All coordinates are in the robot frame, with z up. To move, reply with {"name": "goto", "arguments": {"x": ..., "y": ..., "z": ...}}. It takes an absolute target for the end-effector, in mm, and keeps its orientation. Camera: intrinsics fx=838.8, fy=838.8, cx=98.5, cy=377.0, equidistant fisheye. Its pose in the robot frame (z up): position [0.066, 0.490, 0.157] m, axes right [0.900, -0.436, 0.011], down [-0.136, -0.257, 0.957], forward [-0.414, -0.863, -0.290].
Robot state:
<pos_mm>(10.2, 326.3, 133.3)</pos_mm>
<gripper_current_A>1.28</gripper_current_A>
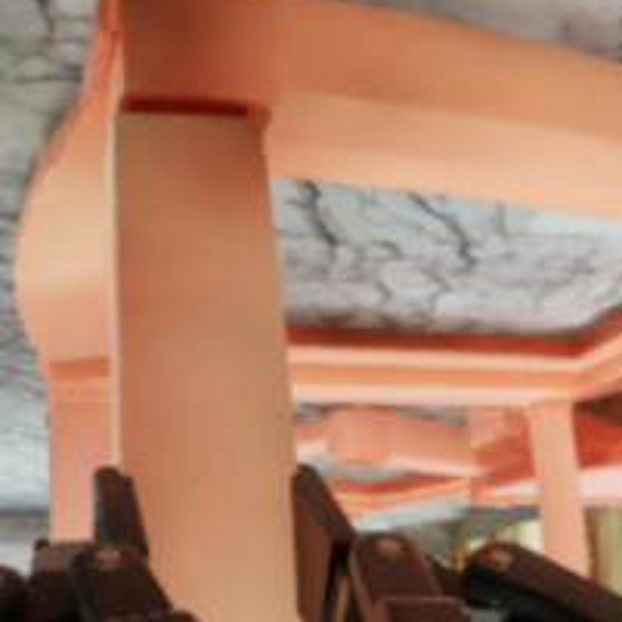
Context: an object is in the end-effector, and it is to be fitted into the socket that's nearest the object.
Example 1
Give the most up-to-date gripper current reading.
1.28 A
